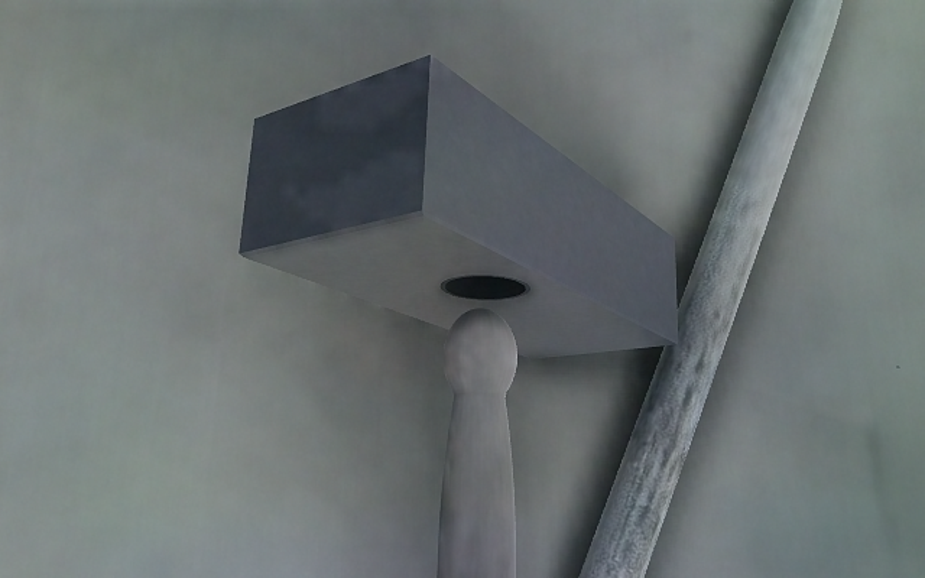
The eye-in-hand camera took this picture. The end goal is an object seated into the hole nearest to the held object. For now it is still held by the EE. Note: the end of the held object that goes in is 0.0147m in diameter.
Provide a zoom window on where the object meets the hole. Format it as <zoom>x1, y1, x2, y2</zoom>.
<zoom>360, 268, 670, 578</zoom>
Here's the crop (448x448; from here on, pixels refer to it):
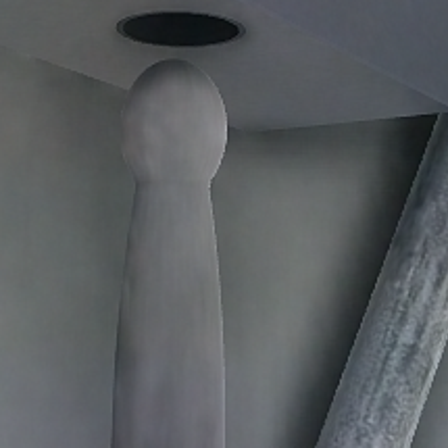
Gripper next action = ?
Move the object 1 mm to the right and 7 mm nearer to the camera. Then guide it straight in.
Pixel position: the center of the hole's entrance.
(180,30)
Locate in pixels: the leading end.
(174,60)
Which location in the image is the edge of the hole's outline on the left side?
(122,28)
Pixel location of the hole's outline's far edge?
(180,45)
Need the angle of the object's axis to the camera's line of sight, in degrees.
75°
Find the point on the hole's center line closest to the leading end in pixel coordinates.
(180,45)
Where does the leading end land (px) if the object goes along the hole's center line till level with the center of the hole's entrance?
(174,44)
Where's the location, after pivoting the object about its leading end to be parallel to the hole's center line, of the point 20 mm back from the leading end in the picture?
(169,203)
